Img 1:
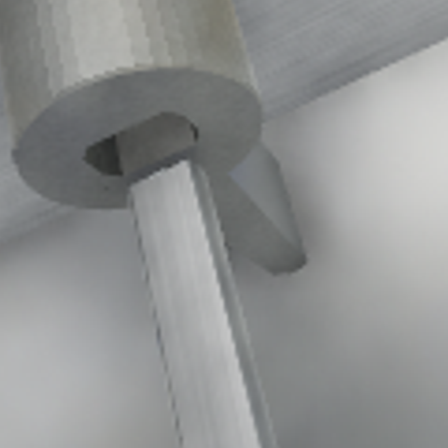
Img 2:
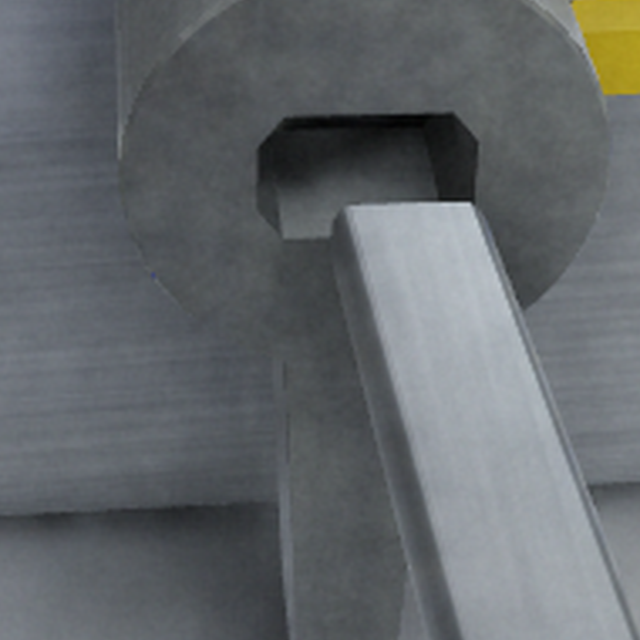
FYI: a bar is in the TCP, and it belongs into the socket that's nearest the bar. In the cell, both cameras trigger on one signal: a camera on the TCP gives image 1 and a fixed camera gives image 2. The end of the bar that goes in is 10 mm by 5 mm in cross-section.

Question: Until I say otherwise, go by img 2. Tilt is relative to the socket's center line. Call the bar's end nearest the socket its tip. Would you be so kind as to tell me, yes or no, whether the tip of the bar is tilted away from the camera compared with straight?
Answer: Yes

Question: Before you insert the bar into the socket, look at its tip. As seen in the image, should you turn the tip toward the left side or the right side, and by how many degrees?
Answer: The right side, 3 degrees

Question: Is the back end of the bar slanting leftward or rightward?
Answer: It slants rightward.

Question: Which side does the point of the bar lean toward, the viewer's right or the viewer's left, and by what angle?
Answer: The viewer's left, 3°

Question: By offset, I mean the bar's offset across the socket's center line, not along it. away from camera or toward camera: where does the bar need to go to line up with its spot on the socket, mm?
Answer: toward camera, 1 mm

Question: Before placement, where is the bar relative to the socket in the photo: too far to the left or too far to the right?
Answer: It's too far to the right.
